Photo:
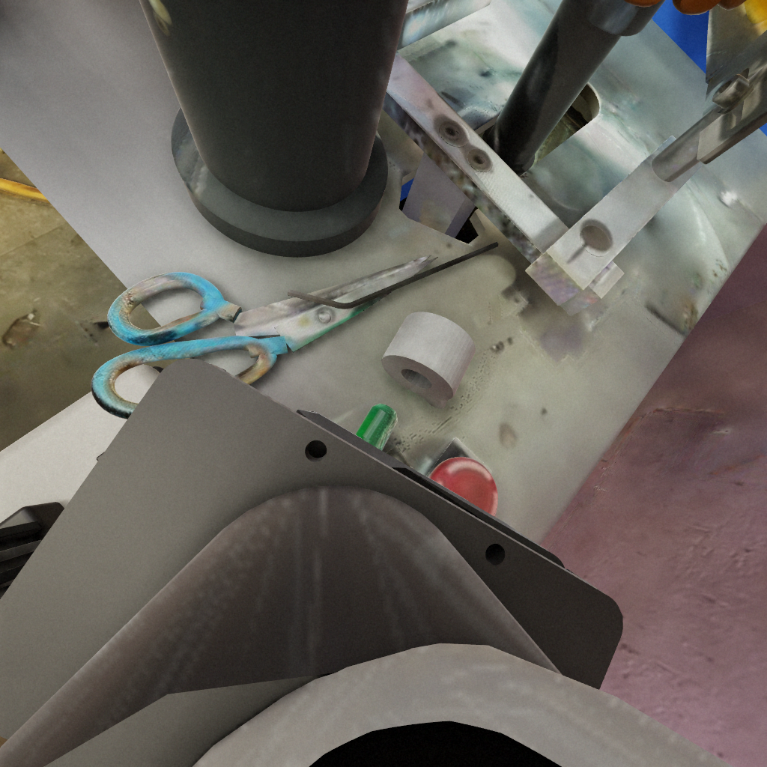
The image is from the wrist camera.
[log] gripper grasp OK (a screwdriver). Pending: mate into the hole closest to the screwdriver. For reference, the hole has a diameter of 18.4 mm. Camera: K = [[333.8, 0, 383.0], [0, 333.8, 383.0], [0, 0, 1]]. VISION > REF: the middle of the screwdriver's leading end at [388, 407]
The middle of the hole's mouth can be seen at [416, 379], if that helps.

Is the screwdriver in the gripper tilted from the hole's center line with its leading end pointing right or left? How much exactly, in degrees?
0°
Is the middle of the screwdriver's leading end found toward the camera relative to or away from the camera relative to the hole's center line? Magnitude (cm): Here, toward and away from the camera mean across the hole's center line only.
Toward, 0.2 cm
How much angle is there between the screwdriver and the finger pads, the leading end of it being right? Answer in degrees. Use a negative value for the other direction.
0
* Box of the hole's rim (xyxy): [401, 369, 431, 388]
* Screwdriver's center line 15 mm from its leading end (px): [374, 432]
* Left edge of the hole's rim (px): [401, 370]
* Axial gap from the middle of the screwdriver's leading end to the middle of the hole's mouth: 2.2 cm
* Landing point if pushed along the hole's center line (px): [407, 372]
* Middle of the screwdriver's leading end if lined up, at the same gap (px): [397, 413]
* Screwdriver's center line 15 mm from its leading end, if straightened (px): [374, 432]
